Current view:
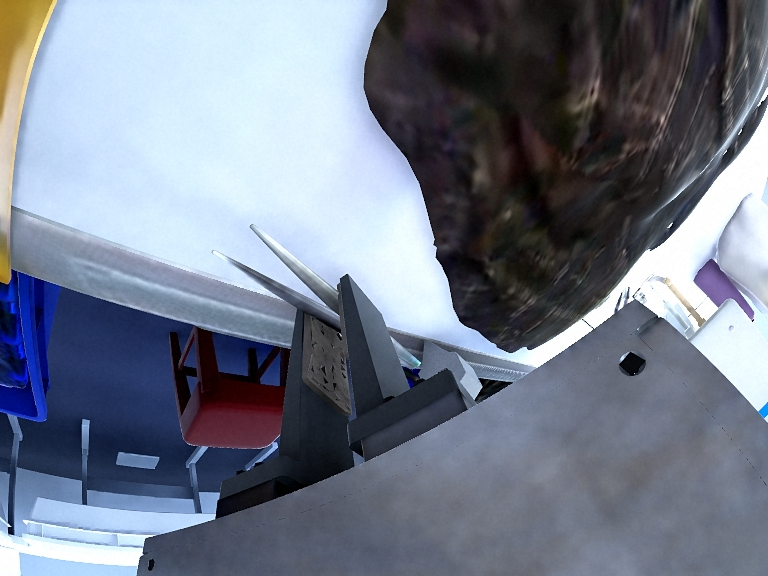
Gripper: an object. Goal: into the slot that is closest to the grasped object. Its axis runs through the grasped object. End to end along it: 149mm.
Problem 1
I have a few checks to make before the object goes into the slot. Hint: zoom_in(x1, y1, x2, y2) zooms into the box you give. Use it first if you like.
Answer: zoom_in(370, 330, 470, 430)
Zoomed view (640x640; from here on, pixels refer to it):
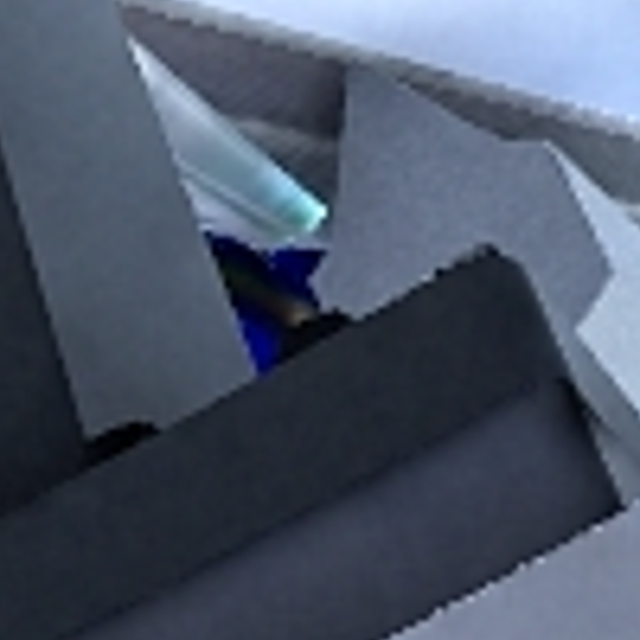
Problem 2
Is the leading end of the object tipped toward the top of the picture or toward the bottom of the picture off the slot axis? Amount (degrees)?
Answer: up, 2.2°
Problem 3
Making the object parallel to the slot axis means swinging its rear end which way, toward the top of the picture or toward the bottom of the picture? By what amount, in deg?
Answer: up, 2.2°
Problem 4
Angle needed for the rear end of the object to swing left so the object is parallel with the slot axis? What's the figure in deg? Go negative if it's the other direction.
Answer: 2.4
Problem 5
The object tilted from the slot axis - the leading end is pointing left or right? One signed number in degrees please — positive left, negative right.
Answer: 2.4
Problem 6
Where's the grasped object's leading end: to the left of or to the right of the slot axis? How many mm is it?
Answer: left, 8 mm
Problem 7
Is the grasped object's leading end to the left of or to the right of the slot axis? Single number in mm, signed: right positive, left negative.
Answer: -8
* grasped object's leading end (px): (294, 232)
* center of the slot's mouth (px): (456, 276)
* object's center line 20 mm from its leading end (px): (211, 177)
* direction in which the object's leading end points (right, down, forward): [0.45, 0.43, 0.79]
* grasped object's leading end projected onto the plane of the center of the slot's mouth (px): (388, 293)
